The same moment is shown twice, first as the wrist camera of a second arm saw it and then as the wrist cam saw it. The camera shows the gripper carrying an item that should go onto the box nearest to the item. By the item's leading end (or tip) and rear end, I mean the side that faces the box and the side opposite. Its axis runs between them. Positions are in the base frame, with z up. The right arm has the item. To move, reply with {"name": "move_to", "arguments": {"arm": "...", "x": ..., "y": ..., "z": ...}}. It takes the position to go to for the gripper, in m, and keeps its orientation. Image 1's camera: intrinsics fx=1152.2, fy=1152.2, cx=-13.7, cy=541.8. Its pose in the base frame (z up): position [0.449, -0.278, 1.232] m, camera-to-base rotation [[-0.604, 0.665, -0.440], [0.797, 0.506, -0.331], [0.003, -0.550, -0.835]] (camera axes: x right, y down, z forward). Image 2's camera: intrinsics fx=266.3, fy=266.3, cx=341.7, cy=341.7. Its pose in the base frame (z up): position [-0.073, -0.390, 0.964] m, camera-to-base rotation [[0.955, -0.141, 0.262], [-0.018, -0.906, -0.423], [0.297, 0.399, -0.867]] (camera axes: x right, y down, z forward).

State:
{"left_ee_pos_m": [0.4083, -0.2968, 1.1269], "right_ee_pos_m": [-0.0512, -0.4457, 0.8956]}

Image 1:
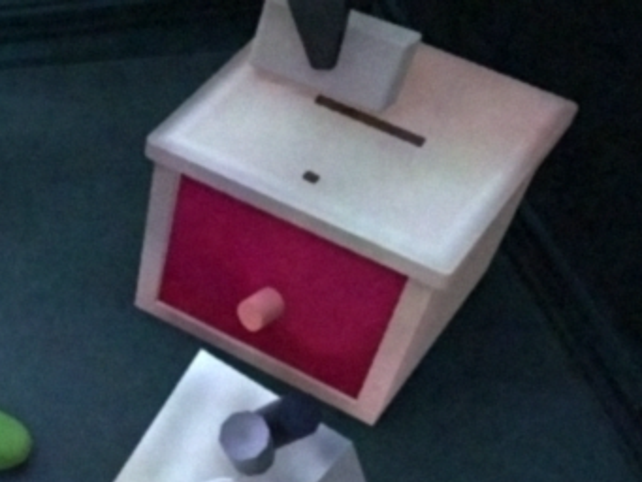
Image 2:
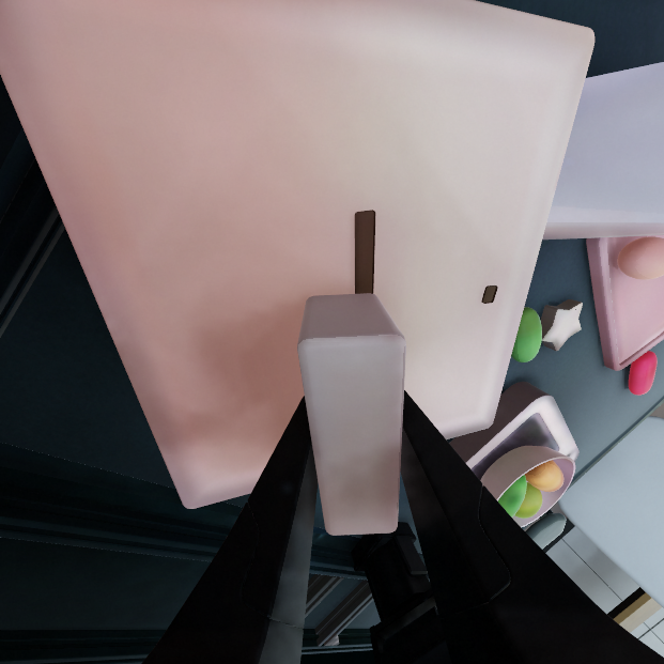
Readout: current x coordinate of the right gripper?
-0.0512 m
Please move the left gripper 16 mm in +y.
{"name": "move_to", "arguments": {"arm": "left", "x": 0.4083, "y": -0.2808, "z": 1.1269}}
